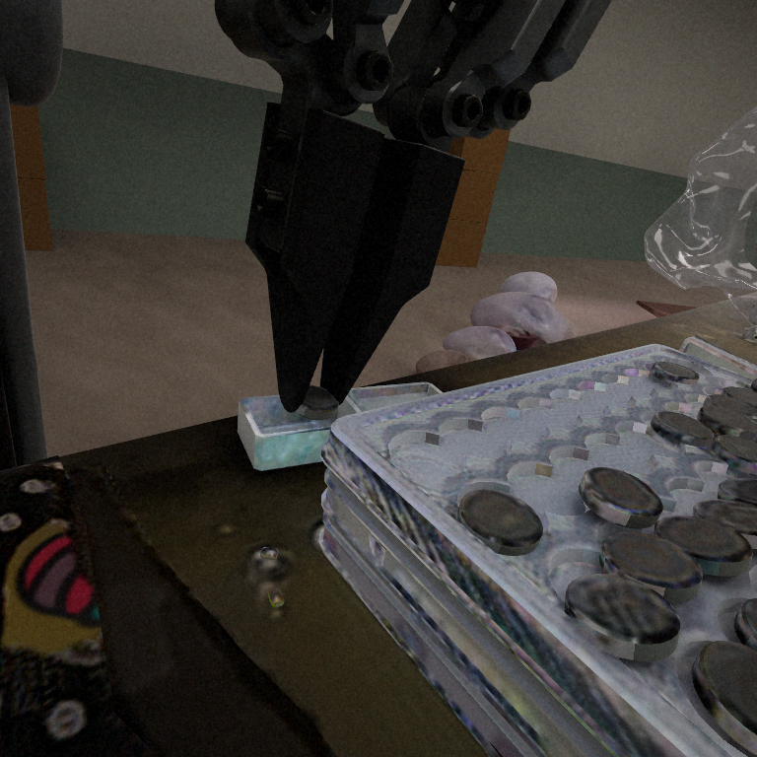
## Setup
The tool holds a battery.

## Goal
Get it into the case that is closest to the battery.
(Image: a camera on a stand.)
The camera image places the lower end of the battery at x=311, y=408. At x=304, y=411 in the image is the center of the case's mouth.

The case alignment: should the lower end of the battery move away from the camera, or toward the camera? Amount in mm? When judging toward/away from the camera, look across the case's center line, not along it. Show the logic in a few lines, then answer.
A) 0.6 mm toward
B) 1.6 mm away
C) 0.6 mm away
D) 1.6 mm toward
Bottom at x=311, y=408, case at x=304, y=411
Gap along the axis ≈ 1.9 mm
Pushed straight in, it lands at x=311, y=415
Its miss has a component of 3.4 px toward the camera
Scale that way ≈ 2.12 px/mm
Offset = 3.4 / 2.12 = 1.6 mm
So: B

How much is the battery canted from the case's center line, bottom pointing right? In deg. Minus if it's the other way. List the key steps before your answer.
Bottom at x=311, y=408
10 mm back along its center line: x=322, y=370
If it were straight, that would be at x=316, y=369
The difference has a component of 6.5 px right
At about 4.51 px/mm, that's 6.5 / 4.51 = 1.4 mm
Its top leans asin(1.4 / 10) = 8° that way, so its bottom points left
So: -8

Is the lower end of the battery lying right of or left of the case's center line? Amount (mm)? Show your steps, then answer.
Bottom at x=311, y=408, case at x=304, y=411
Gap along the axis ≈ 1.9 mm
Pushed straight in, it lands at x=311, y=415
Its miss has a component of 6.9 px right
Scale that way ≈ 4.3 px/mm
Offset = 6.9 / 4.3 = 1.6 mm
So: right, 1.6 mm
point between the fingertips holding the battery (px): x=307, y=411
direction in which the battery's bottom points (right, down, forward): [-0.30, 0.86, 0.42]
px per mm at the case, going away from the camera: 2.1
